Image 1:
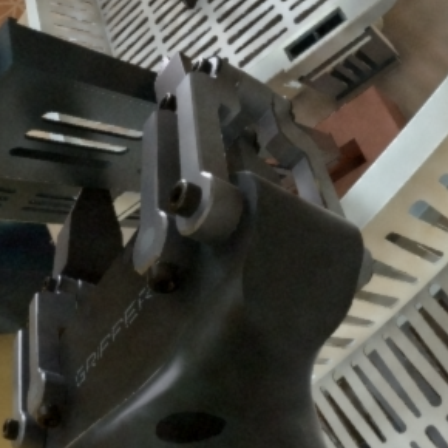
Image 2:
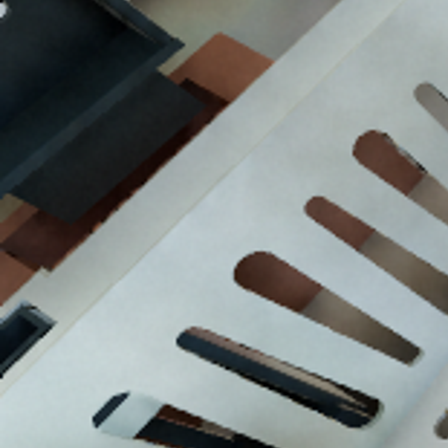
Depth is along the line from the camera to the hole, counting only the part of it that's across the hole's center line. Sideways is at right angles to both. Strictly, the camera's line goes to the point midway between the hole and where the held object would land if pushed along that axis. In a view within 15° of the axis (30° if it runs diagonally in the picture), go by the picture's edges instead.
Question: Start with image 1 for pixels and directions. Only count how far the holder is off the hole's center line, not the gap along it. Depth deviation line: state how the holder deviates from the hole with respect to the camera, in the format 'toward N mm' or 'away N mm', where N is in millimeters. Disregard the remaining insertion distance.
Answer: away 6 mm
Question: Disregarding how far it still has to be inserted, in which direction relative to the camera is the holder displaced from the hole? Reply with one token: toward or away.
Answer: away
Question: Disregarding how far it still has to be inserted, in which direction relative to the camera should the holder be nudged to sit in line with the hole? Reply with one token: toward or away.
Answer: toward
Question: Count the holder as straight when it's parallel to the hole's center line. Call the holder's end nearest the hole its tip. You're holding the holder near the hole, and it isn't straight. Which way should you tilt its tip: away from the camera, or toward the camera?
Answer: toward
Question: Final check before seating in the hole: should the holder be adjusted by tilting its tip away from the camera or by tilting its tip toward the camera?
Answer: It should be adjusted by tilting its tip 2° toward the camera.
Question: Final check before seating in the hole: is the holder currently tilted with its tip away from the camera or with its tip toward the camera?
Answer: It is tilted with its tip 2° away from the camera.
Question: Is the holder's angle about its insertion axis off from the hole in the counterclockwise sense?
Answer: No.
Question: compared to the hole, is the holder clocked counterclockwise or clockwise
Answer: clockwise
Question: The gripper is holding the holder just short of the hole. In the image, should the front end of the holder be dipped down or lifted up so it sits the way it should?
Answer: down
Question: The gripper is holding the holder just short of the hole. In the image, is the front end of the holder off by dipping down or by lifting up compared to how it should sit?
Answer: up
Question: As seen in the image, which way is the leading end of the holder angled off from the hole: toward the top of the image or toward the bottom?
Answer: top
